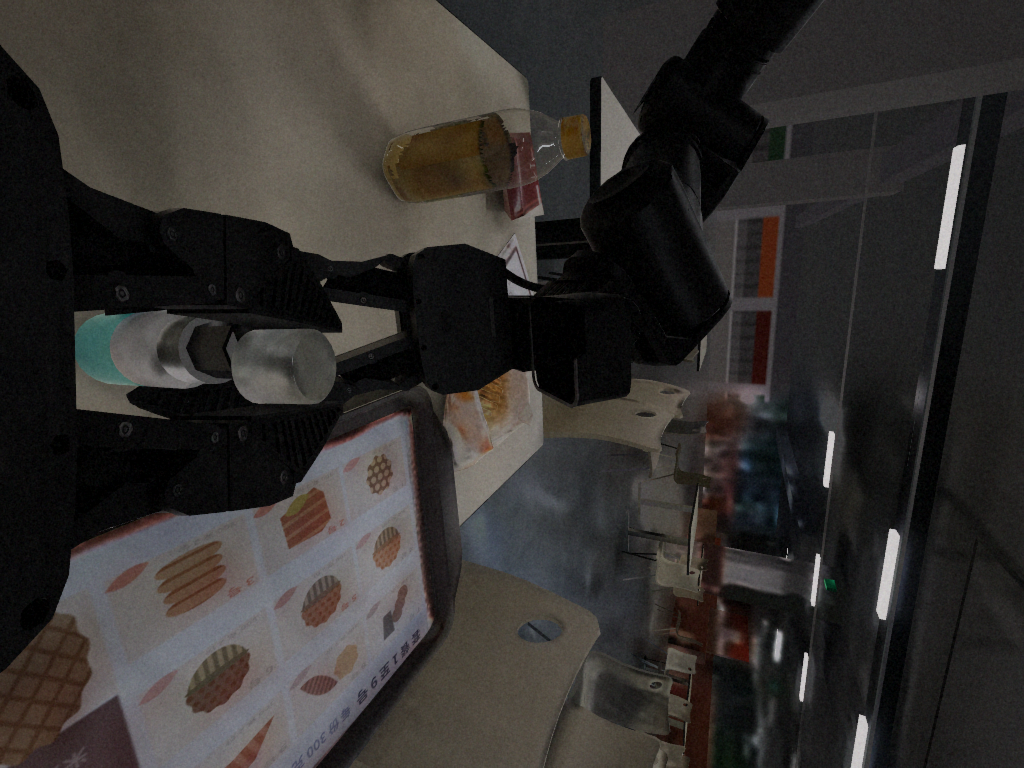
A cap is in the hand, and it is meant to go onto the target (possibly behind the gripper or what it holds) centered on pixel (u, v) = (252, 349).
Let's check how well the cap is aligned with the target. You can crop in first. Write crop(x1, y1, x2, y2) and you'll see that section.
crop(200, 260, 380, 440)
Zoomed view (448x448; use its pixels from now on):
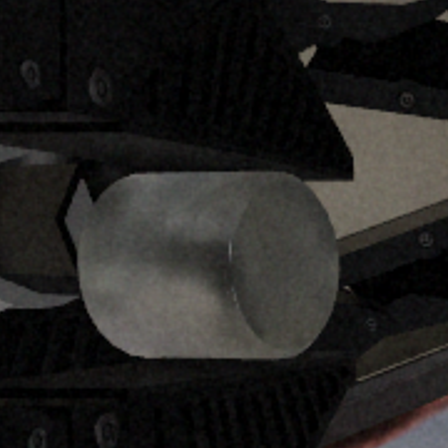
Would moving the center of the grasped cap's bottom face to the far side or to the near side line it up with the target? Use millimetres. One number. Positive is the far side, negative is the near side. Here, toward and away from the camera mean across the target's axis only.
-0.1
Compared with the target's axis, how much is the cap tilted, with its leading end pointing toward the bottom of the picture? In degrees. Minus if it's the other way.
1
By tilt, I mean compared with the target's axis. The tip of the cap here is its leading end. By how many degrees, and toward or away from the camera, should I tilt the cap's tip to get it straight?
13 degrees, away from the camera.
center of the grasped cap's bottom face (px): x=151, y=265
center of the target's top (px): x=129, y=222
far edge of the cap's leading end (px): x=215, y=265
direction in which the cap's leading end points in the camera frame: [-0.98, -0.01, 0.22]
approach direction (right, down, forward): [-0.91, -0.03, 0.42]
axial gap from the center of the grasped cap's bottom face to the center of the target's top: 5.2 mm
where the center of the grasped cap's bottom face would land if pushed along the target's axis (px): x=130, y=265
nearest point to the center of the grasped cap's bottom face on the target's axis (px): x=150, y=222
